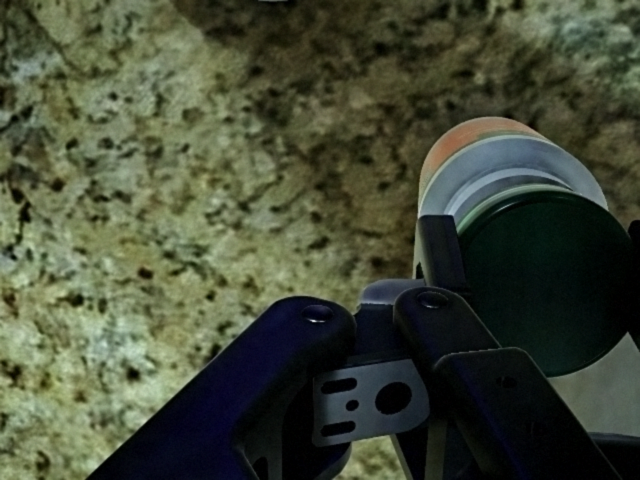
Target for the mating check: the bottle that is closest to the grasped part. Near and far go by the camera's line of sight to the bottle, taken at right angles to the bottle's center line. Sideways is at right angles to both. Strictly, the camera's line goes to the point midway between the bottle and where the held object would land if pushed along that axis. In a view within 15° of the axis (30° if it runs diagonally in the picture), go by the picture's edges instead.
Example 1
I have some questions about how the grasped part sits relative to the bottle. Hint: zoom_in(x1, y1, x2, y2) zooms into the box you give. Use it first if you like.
zoom_in(300, 100, 640, 440)
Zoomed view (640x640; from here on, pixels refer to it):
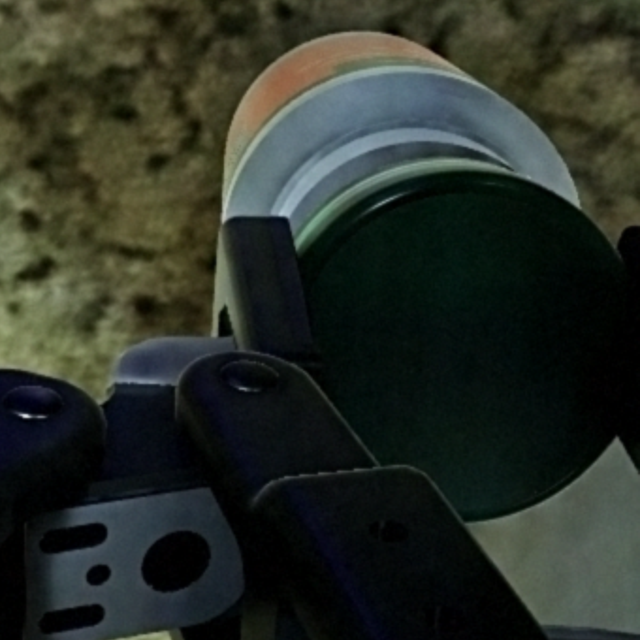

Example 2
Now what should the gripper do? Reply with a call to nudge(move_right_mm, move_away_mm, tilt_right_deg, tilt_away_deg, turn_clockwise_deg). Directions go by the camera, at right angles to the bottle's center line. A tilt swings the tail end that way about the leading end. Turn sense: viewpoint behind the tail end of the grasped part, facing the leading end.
nudge(0.4, -0.1, -4, 0, 0)
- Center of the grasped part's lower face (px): [434, 325]
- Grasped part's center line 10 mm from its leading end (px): [452, 346]
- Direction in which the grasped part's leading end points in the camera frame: [0.07, -0.19, 0.98]
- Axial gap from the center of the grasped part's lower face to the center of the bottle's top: 18 mm
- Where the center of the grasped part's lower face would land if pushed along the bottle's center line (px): [415, 288]
